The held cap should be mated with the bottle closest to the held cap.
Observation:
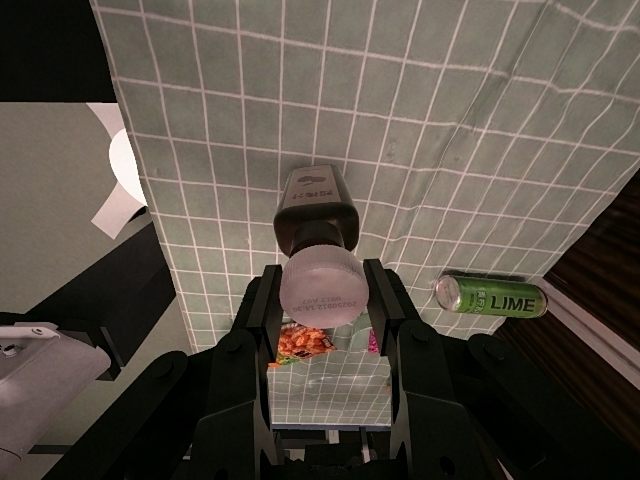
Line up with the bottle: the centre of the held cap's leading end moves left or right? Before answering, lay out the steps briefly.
Leading end at (323, 278), bottle at (318, 262)
Gap along the axis ≈ 18.7 mm
Pushed straight on, it lands at (322, 256)
Its miss has a component of 4.1 px right
Scale that way ≈ 1.7 px/mm
Offset = 4.1 / 1.7 = 2.4 mm
Answer: left
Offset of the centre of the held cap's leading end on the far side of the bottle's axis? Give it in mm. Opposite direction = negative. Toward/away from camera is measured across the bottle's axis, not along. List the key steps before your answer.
Leading end at (323, 278), bottle at (318, 262)
Gap along the axis ≈ 18.7 mm
Pushed straight on, it lands at (322, 256)
Its miss has a component of 5.8 px closer to the camera
Scale that way ≈ 1.36 px/mm
Offset = 5.8 / 1.36 = 4.3 mm
Answer: -4.3
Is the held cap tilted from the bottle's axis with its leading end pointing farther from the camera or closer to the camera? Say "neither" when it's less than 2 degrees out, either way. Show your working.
Leading end at (323, 278)
10 mm back along its center line: (324, 292)
If it were straight, that would be at (324, 292)
The difference has a component of 0.0 px farther from the camera
At about 1.52 px/mm, that's 0.0 / 1.52 = 0.0 mm
Its back end leans asin(0.0 / 10) = 0° that way
Answer: neither
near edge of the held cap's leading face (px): (322, 244)
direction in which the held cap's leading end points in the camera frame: [-0.02, -0.53, 0.85]
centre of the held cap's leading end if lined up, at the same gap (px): (318, 284)
